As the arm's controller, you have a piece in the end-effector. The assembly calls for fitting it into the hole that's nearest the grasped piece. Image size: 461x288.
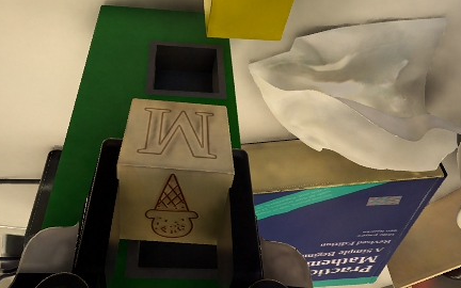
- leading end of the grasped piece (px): (170, 202)
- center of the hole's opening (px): (184, 221)
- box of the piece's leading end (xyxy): [116, 165, 219, 246]
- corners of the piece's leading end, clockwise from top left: (130, 165), (214, 172), (219, 246), (116, 239)
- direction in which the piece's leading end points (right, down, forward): [-0.11, 0.85, 0.52]
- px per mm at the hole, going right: 2.9
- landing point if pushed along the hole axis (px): (168, 220)
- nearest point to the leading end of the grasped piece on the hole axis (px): (188, 204)
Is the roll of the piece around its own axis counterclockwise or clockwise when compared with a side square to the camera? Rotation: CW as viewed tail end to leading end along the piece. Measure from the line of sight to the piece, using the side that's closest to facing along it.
counterclockwise
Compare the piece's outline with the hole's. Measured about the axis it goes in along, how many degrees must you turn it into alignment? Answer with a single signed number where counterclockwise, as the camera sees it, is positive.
+1.8 degrees
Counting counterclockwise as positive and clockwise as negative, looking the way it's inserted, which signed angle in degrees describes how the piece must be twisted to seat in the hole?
1.8°
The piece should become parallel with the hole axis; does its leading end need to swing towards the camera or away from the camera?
away
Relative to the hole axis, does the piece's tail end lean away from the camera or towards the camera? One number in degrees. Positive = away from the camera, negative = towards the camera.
14.5
